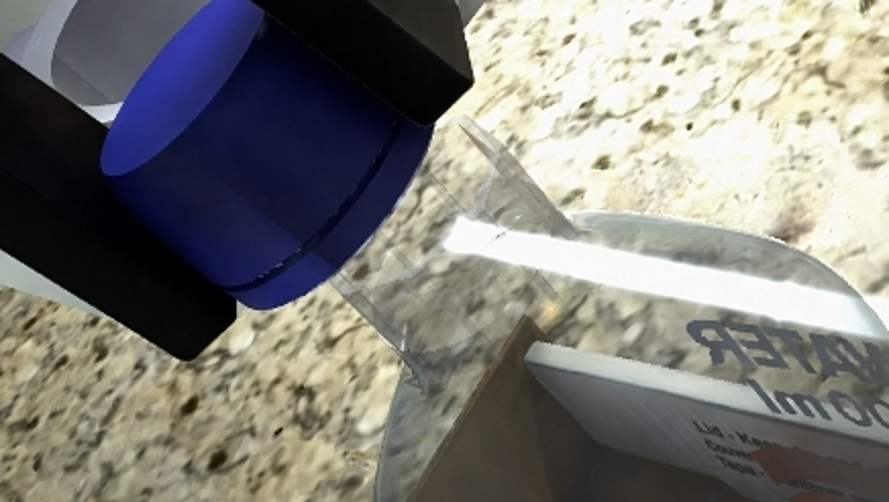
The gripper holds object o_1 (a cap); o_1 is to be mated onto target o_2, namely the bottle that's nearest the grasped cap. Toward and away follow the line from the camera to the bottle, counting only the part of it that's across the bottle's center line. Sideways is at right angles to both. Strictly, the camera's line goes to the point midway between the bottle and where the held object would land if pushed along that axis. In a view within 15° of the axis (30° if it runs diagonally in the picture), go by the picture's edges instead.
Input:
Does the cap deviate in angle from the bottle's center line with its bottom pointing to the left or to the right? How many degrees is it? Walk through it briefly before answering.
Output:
Bottom at [342, 188]
20 mm back along its center line: [196, 81]
If it were straight, that would be at [225, 66]
The difference has a component of 31.4 px to the left
At about 10.04 px/mm, that's 31.4 / 10.04 = 3.1 mm
Its rear end leans asin(3.1 / 20) = 9° that way, so its bottom points to the right
Answer: Right, 9°

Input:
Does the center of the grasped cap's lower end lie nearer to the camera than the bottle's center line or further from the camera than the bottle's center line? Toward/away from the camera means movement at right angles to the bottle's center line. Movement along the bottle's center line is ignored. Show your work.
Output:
Bottom at [342, 188], bottle at [404, 200]
Gap along the axis ≈ 7.6 mm
Pushed straight on, it lands at [382, 230]
Its miss has a component of 7.5 px nearer to the camera
Scale that way ≈ 4.81 px/mm
Offset = 7.5 / 4.81 = 1.6 mm
Answer: Nearer

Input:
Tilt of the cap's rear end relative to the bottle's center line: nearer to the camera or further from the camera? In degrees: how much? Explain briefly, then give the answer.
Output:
If it were straight, the cap would be seen about 59° from end-on
It's seen about 67° from end-on
Its rear end leans 67 - 59 = 8° further from the camera, so its bottom points nearer to the camera
Answer: Further, 8°
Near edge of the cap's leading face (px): [381, 237]
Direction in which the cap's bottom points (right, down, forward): [0.63, 0.59, 0.51]
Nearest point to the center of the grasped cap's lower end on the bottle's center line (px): [365, 158]
